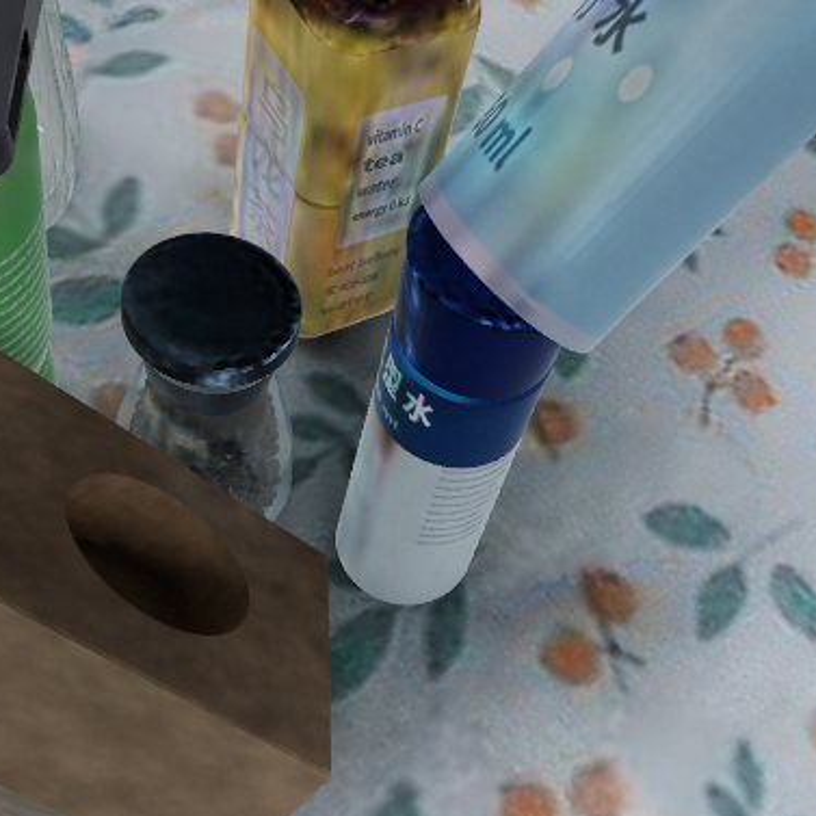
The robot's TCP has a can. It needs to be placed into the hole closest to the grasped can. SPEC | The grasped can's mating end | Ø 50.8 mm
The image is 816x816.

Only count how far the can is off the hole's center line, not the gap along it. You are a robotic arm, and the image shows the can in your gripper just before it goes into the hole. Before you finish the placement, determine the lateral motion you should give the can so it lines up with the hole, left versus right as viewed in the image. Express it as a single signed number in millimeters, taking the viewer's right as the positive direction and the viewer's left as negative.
-13 mm
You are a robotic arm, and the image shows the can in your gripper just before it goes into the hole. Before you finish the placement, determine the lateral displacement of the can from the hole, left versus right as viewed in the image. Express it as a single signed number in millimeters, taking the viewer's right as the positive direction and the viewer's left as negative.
+13 mm
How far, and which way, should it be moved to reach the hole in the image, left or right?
13 mm left
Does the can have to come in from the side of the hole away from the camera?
No
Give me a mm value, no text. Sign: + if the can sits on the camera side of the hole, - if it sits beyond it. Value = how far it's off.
16
